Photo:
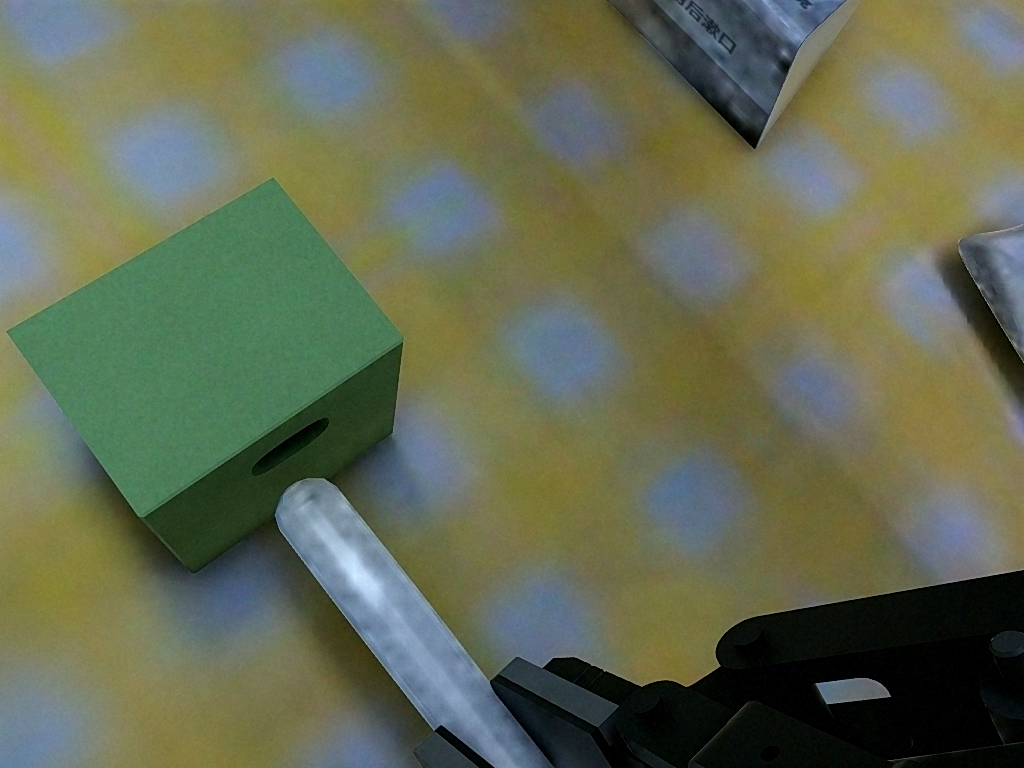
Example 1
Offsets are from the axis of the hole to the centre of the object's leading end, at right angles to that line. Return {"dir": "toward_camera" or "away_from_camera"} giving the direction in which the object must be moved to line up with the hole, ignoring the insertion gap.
{"dir": "away_from_camera"}
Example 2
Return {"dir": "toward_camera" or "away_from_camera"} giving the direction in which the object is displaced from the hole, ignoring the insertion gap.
{"dir": "toward_camera"}
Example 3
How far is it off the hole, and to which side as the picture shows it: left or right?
4.6 mm to the left
